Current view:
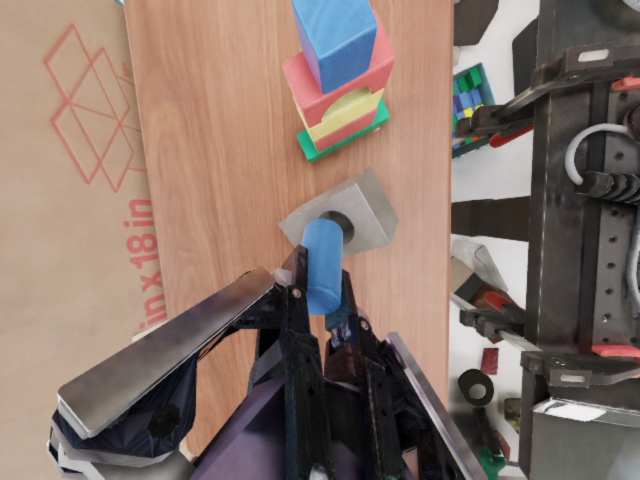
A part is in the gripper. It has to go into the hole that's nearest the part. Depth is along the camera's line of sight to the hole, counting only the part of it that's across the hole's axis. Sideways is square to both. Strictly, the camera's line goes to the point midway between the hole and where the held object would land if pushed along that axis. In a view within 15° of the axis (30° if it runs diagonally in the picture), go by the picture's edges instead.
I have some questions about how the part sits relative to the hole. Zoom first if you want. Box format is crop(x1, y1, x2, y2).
crop(220, 150, 410, 340)
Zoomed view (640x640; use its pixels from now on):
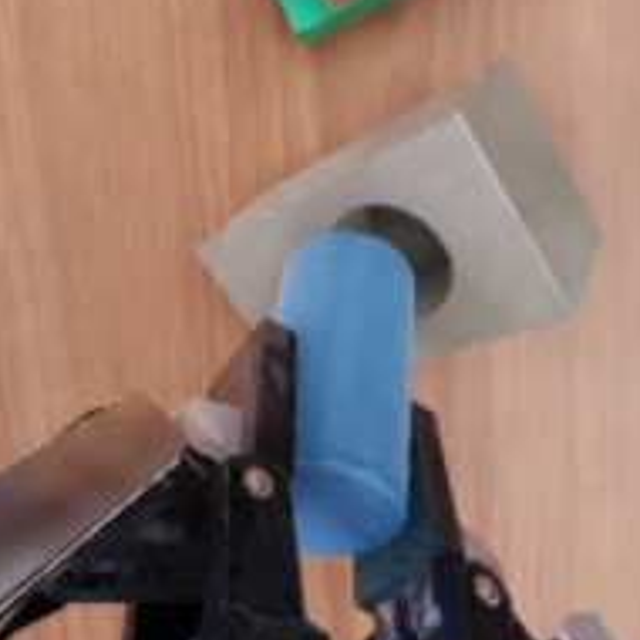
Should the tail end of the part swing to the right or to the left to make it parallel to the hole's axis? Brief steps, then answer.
Leading end at (348, 281)
50 mm back along its center line: (326, 463)
If it were straight, that would be at (233, 425)
The difference has a component of 95.8 px to the right
At about 5.56 px/mm, that's 95.8 / 5.56 = 17.2 mm
Its tail end leans asin(17.2 / 50) = 20° that way, so its leading end points to the left
So: left
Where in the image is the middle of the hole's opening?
(386, 265)
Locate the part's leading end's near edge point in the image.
(380, 236)
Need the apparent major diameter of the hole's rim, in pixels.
135
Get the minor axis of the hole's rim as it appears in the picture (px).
107
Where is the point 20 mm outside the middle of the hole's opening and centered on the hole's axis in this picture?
(352, 311)
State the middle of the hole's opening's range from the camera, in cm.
17.2 cm
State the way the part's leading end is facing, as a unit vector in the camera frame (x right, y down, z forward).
[0.09, -0.67, 0.73]
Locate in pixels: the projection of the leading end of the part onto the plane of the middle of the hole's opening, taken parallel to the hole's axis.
(367, 258)
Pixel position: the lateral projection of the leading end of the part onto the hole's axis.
(369, 288)
